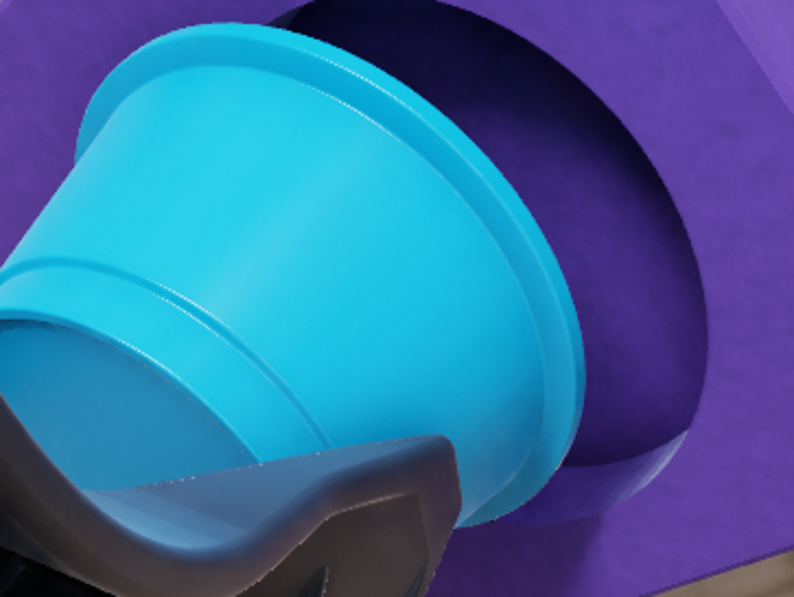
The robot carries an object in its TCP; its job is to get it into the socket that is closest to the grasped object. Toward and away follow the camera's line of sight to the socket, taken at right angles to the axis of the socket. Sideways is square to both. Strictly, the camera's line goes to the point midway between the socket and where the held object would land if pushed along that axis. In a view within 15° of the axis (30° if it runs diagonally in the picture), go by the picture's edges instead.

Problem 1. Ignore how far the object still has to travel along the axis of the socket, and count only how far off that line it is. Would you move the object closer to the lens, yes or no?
Yes
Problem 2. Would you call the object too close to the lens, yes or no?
No
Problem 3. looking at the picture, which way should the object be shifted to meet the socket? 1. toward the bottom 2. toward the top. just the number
1
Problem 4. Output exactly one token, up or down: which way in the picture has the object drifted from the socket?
up
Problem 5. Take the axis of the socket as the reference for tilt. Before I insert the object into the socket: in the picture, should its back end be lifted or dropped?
Lifted
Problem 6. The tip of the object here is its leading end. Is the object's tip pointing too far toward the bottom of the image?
No
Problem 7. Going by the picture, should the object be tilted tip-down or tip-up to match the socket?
tip-down
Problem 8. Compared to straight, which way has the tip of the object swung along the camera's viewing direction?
Toward the camera
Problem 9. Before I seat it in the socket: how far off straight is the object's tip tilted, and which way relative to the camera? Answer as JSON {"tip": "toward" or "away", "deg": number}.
{"tip": "toward", "deg": 4}
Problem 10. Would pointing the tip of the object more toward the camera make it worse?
Yes
